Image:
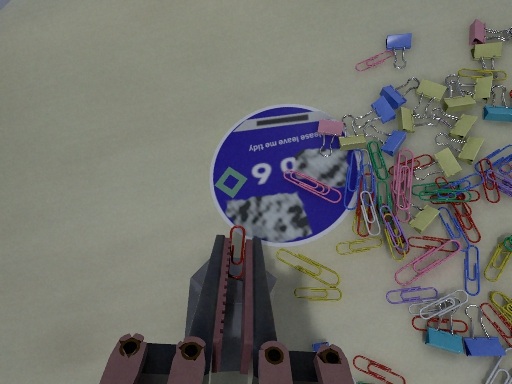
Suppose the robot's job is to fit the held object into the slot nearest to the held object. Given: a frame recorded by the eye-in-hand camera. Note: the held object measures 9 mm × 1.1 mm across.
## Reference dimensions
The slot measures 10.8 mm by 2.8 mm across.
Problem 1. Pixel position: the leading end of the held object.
x=234, y=278
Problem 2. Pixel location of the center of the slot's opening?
x=235, y=277
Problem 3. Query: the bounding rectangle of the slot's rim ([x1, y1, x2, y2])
[226, 273, 244, 281]
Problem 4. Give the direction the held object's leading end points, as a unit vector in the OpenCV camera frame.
[-0.10, 0.88, 0.46]
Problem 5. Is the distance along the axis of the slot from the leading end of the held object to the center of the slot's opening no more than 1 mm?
no
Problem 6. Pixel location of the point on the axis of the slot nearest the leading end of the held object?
x=236, y=272
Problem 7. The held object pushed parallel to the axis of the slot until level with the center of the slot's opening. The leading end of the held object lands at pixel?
x=234, y=284
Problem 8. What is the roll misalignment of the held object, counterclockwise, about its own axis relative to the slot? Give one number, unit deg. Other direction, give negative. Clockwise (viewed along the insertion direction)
23
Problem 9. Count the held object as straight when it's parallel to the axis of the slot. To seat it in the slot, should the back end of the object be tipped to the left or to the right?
right
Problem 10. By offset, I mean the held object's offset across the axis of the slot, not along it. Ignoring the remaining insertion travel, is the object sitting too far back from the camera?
No.
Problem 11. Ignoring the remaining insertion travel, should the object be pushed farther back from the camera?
Yes.
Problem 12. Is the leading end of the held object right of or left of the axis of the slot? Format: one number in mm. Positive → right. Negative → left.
0
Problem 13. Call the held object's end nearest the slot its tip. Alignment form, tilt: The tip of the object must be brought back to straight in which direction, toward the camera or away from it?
The tip must be brought back 8° toward the camera.
